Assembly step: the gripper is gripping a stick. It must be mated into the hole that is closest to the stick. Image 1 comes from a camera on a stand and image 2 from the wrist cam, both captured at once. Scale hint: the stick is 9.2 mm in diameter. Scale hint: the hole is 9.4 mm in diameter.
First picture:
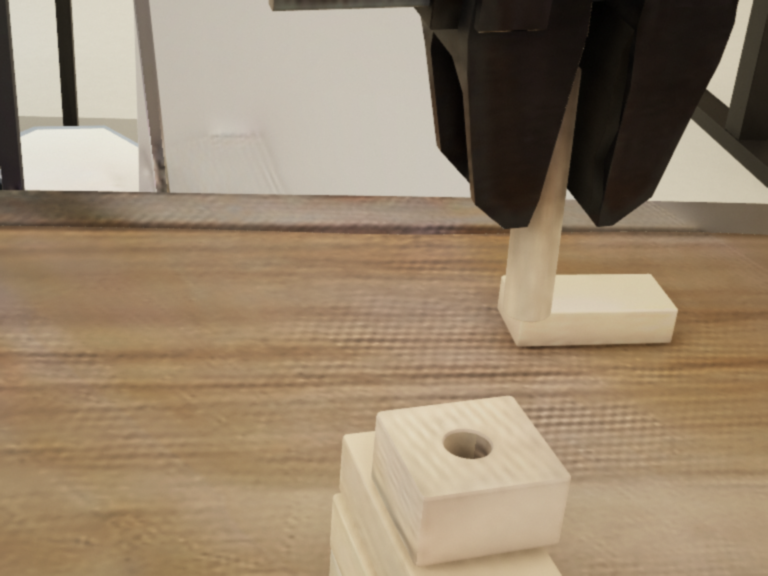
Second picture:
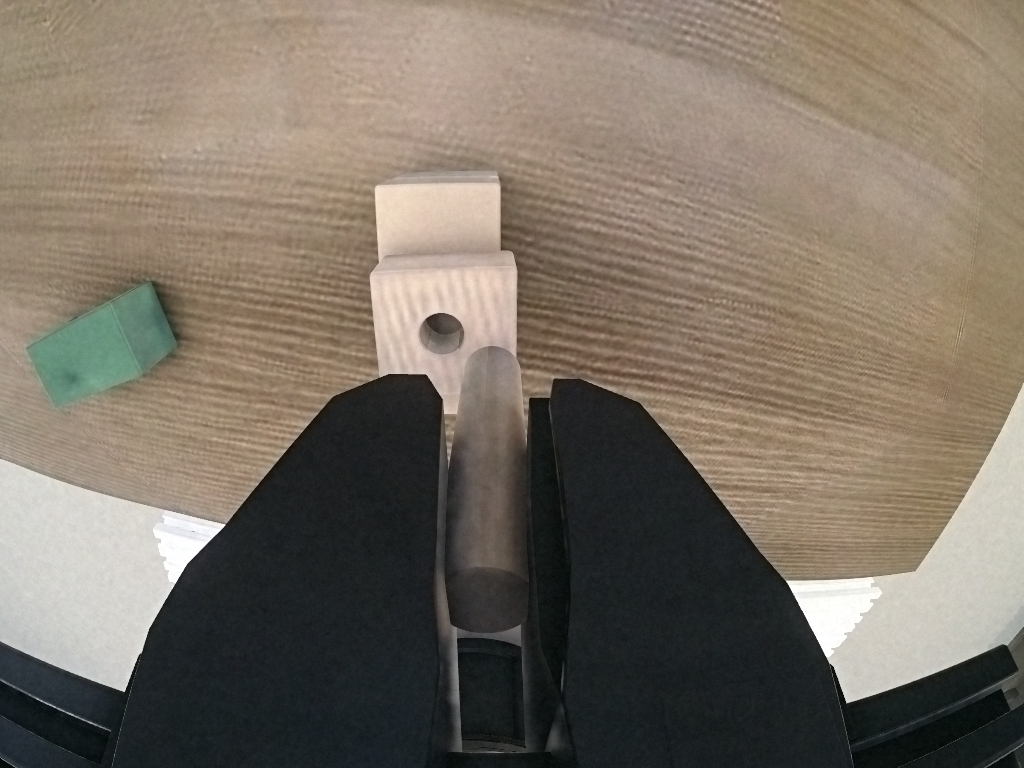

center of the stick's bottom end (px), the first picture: [526, 311]
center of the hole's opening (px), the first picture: [467, 442]
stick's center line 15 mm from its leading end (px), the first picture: [534, 239]
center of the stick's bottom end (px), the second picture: [492, 371]
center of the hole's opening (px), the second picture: [441, 335]
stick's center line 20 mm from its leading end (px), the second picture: [489, 436]
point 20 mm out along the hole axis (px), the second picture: [432, 376]
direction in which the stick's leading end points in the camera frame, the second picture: [-0.02, -0.44, 0.90]
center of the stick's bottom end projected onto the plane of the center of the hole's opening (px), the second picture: [491, 317]
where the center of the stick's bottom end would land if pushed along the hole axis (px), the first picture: [509, 425]
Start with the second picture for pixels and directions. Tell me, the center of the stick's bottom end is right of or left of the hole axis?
right
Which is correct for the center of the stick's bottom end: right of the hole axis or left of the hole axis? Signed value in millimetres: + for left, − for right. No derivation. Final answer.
-10
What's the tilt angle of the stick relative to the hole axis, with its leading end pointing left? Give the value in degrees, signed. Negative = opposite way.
-2
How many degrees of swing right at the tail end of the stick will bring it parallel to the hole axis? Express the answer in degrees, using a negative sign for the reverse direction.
2
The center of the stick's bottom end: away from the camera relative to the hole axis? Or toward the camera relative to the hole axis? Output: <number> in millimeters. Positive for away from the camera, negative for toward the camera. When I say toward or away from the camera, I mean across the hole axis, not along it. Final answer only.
-5
